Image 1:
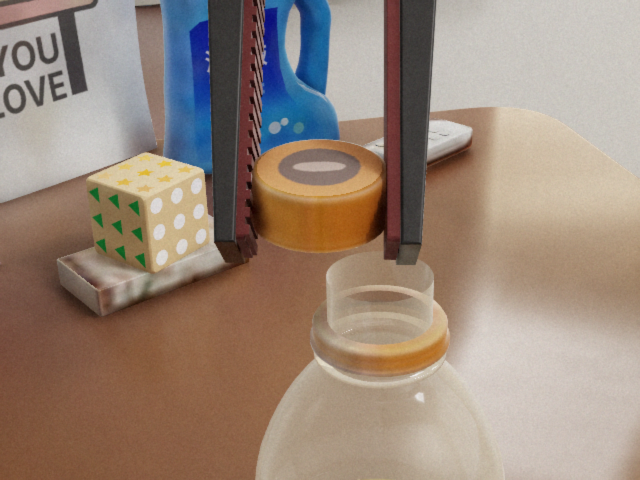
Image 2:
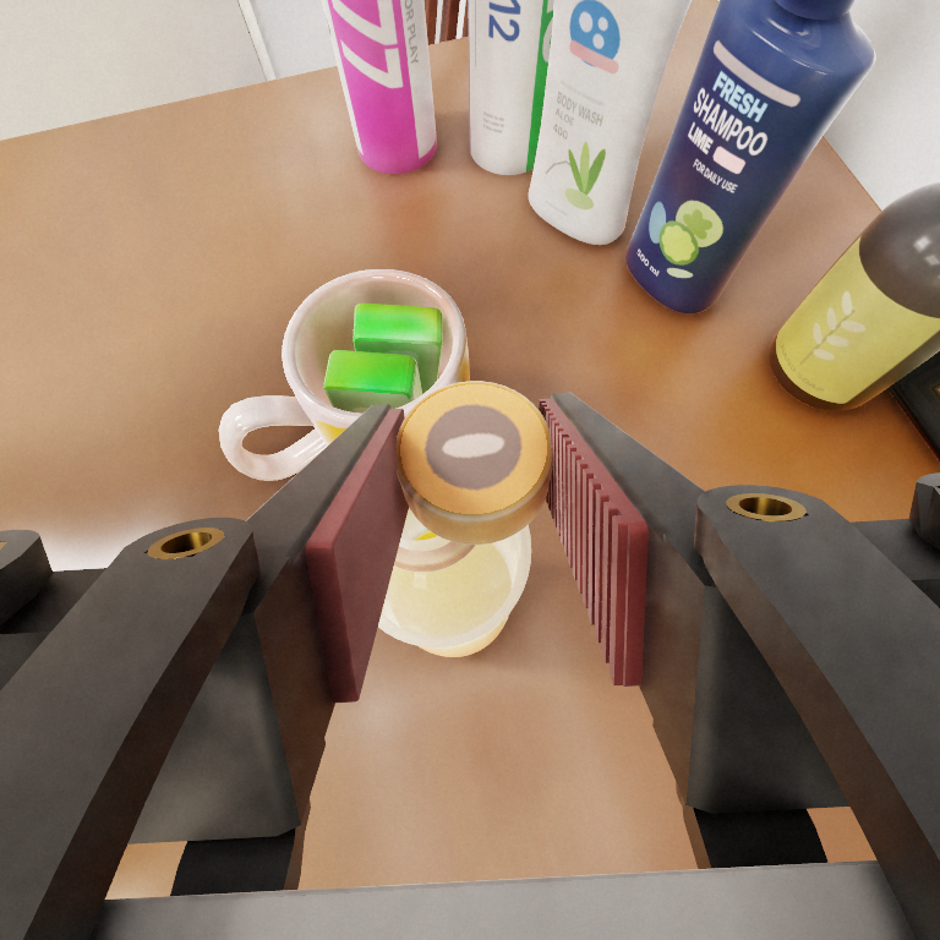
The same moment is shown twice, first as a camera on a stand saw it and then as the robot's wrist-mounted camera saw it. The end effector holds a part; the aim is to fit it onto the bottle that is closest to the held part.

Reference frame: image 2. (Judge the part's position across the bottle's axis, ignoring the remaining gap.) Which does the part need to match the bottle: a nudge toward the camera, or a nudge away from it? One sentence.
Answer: It needs a nudge away from the camera.
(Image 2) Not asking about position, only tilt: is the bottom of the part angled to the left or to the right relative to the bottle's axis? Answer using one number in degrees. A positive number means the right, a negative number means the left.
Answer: 1
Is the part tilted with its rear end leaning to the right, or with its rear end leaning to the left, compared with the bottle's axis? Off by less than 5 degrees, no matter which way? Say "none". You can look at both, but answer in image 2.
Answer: none
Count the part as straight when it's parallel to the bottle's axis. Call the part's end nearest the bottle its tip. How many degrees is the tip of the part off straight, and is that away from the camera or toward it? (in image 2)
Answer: 5°, toward the camera
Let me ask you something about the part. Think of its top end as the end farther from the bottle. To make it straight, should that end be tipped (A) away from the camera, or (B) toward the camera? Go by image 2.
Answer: B
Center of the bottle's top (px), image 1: (379, 316)
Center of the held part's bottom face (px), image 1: (319, 217)
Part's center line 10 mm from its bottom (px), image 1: (319, 180)
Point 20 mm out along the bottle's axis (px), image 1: (380, 243)
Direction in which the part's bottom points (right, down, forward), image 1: [0.01, 0.86, 0.51]
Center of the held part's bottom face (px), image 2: (475, 474)
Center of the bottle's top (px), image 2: (422, 502)
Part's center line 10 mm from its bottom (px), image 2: (474, 453)
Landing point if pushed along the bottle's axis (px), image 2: (476, 508)
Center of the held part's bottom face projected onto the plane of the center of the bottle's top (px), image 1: (322, 311)
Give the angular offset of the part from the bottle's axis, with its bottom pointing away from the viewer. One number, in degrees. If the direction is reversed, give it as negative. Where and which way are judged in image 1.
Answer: 5
